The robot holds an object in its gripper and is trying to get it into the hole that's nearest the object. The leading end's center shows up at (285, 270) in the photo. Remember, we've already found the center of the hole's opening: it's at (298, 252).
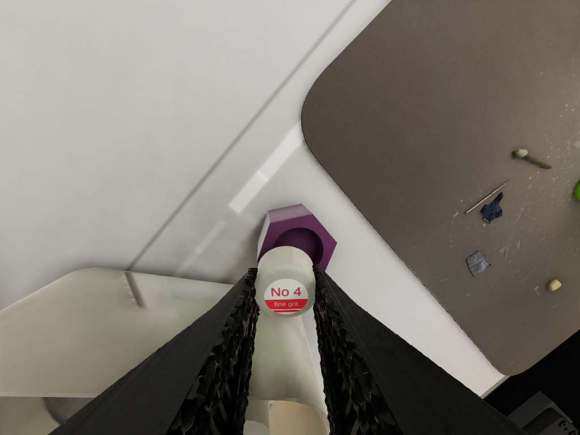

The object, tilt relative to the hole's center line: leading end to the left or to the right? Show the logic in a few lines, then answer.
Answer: Leading end at (285, 270)
10 mm back along its center line: (285, 283)
If it were straight, that would be at (288, 281)
The difference has a component of 2.8 px to the left
At about 2.05 px/mm, that's 2.8 / 2.05 = 1.4 mm
Its back end leans asin(1.4 / 10) = 8° that way, so its leading end points to the right
=> Right
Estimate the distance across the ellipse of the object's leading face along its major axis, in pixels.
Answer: 56 px
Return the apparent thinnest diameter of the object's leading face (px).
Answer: 47 px
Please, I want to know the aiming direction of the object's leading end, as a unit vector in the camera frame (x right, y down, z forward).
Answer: [-0.02, -0.33, 0.94]
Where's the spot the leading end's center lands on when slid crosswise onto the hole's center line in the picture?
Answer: (302, 263)
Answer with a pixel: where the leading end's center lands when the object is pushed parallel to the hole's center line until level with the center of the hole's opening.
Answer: (283, 258)
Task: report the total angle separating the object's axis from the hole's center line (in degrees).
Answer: 8 deg
